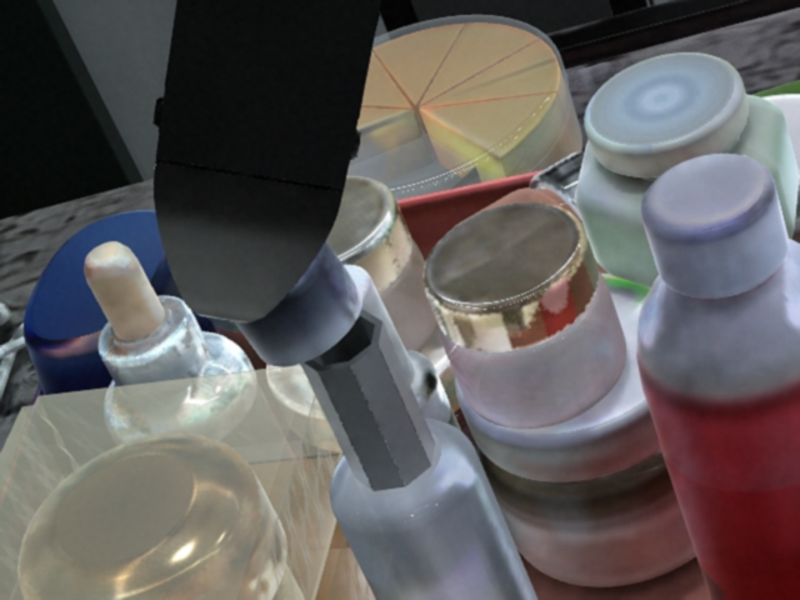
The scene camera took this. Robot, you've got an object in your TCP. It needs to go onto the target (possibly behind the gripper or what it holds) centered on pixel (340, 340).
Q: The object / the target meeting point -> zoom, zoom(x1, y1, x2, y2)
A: zoom(210, 200, 450, 440)
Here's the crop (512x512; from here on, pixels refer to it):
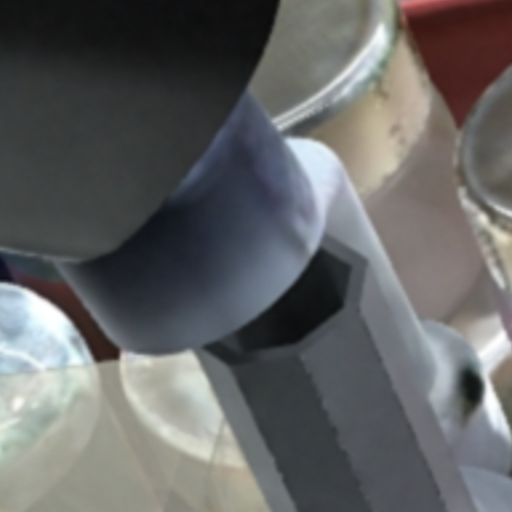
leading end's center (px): [212, 261]
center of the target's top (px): [277, 298]
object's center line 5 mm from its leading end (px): [182, 219]
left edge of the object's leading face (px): [104, 329]
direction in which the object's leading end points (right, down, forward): [0.46, 0.70, 0.54]
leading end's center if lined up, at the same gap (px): [244, 225]
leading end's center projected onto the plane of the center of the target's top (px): [246, 335]
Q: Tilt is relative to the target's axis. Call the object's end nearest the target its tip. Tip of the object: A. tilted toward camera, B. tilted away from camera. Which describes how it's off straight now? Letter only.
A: A
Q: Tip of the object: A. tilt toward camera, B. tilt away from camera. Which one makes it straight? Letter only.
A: B
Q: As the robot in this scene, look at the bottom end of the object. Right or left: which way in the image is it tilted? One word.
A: right
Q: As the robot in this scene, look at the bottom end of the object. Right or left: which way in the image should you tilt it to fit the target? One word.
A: left
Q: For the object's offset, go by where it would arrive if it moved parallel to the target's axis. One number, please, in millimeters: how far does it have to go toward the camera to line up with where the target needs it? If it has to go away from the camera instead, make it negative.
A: -3 mm
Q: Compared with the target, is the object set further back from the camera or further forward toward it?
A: Further forward
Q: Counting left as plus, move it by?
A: -4 mm
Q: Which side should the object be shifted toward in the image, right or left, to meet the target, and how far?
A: Right, 4 mm
